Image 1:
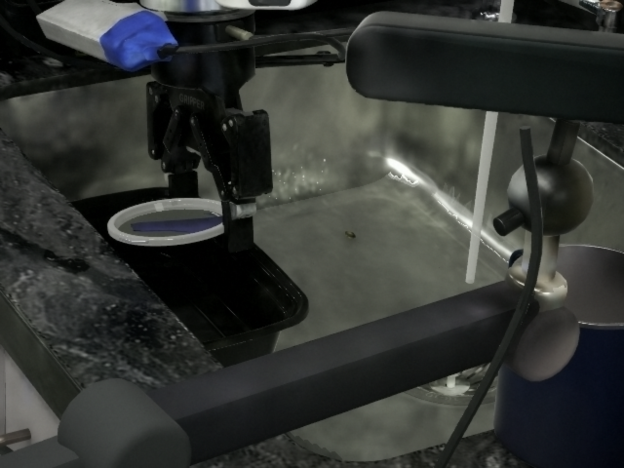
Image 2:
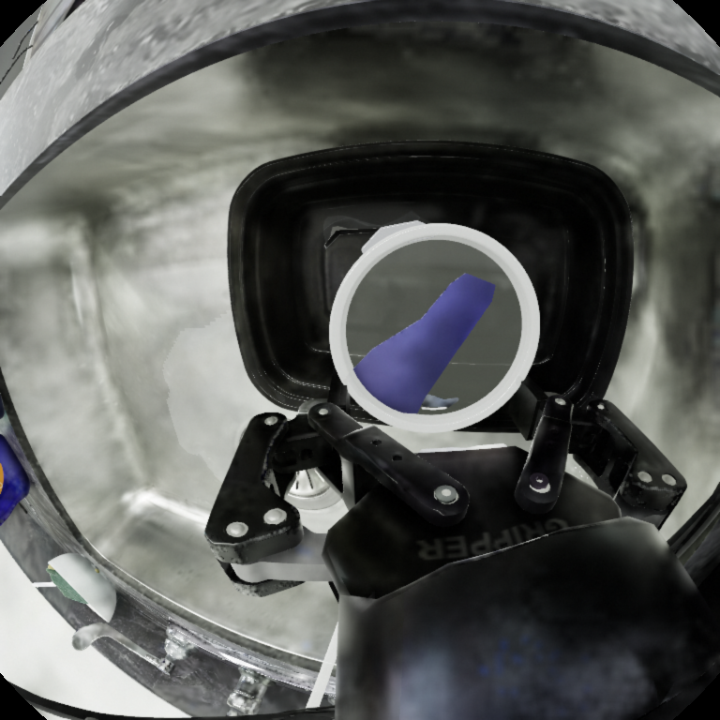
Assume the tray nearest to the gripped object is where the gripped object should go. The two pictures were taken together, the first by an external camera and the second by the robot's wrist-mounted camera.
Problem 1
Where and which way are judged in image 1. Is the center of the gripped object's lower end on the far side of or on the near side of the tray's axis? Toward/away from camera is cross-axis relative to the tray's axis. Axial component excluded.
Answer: far side
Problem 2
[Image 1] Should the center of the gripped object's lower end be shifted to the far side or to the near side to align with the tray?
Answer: near side
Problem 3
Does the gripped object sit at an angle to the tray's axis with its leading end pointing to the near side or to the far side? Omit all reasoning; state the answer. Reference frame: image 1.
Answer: near side
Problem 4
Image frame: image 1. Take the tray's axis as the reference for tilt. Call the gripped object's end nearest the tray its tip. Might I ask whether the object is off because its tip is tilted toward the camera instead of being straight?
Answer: Yes
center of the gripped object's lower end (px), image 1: (175, 227)
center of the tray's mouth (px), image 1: (160, 262)
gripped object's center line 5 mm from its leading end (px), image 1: (174, 220)
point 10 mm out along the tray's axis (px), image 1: (161, 250)
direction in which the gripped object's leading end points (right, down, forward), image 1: [0.07, 0.94, 0.32]
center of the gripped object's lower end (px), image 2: (434, 336)
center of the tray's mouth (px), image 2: (426, 295)
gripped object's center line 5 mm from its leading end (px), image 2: (436, 339)
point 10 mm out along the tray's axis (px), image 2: (425, 299)
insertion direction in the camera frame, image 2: [0.23, -0.36, 0.90]
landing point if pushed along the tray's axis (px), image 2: (435, 322)
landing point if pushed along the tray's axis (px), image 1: (174, 256)
